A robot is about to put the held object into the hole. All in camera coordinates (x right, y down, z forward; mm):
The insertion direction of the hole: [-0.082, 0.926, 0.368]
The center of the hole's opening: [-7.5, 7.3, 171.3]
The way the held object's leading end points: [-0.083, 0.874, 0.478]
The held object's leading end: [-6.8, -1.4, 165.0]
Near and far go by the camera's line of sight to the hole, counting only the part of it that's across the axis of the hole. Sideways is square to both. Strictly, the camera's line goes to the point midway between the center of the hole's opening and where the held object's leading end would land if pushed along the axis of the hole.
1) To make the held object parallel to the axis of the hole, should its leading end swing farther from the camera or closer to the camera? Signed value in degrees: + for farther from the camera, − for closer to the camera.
-7
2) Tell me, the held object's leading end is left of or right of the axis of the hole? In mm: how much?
0.1 mm left
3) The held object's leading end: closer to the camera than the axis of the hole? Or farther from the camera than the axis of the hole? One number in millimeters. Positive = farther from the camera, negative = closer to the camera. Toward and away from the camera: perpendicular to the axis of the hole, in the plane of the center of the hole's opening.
-2.7
